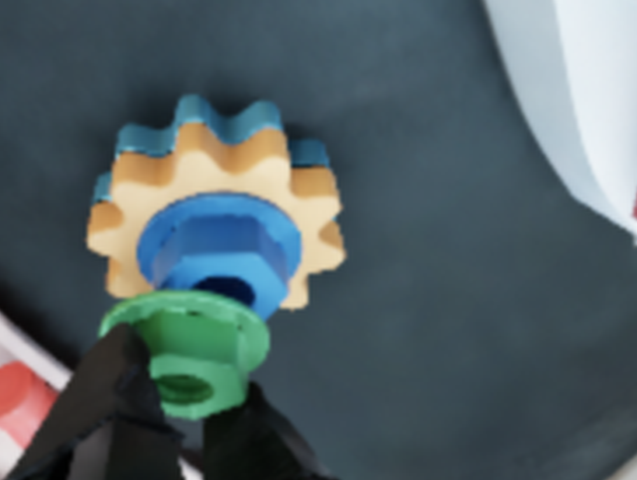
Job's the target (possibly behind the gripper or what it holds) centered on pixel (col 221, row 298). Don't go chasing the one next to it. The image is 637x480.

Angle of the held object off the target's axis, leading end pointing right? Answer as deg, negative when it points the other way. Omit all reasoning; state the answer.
3
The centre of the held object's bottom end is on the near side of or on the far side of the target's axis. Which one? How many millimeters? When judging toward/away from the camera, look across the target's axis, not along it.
far side, 10.5 mm
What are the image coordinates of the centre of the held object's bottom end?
(184, 337)
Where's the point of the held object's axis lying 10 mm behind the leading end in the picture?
(181, 379)
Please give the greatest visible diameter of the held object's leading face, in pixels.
168 px
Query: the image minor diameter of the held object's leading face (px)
89 px
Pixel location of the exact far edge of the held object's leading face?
(186, 377)
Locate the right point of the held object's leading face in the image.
(269, 338)
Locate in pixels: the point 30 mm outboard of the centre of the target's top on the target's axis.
(223, 434)
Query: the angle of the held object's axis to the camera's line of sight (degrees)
58°
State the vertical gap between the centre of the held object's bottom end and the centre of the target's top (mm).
1.6 mm
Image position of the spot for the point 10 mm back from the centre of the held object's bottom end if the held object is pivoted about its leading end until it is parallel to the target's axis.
(183, 377)
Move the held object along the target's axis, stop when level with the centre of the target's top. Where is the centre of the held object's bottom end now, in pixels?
(184, 330)
